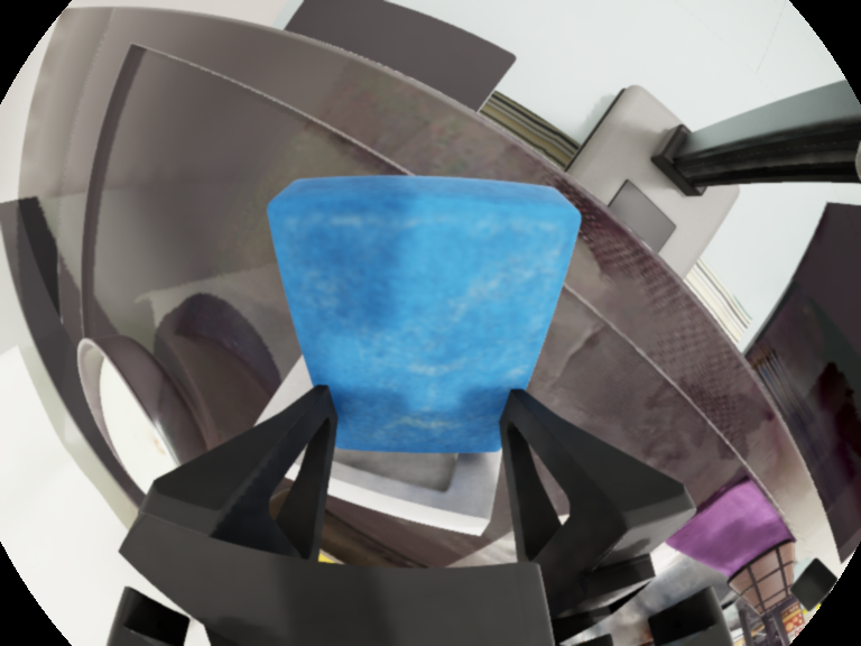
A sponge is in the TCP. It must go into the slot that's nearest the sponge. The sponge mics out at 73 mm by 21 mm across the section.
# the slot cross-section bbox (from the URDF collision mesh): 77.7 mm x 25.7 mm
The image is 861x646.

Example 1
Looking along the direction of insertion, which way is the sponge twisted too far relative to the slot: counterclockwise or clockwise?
counterclockwise
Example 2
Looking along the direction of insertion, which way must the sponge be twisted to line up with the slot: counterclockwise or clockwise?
clockwise
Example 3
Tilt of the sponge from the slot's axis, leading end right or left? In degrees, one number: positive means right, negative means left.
-1
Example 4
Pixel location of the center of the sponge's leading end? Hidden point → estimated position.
(418, 434)
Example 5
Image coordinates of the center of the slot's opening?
(372, 447)
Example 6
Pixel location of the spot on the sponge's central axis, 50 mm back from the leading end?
(419, 358)
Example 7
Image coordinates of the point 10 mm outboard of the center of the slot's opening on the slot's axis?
(369, 436)
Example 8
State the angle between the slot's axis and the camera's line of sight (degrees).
29°
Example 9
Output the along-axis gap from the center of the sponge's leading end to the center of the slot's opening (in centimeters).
0.7 cm
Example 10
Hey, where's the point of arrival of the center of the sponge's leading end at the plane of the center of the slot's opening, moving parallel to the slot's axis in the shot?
(418, 442)
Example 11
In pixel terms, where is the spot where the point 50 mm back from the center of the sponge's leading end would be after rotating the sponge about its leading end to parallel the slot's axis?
(417, 358)
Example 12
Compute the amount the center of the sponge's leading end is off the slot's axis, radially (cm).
2.2 cm
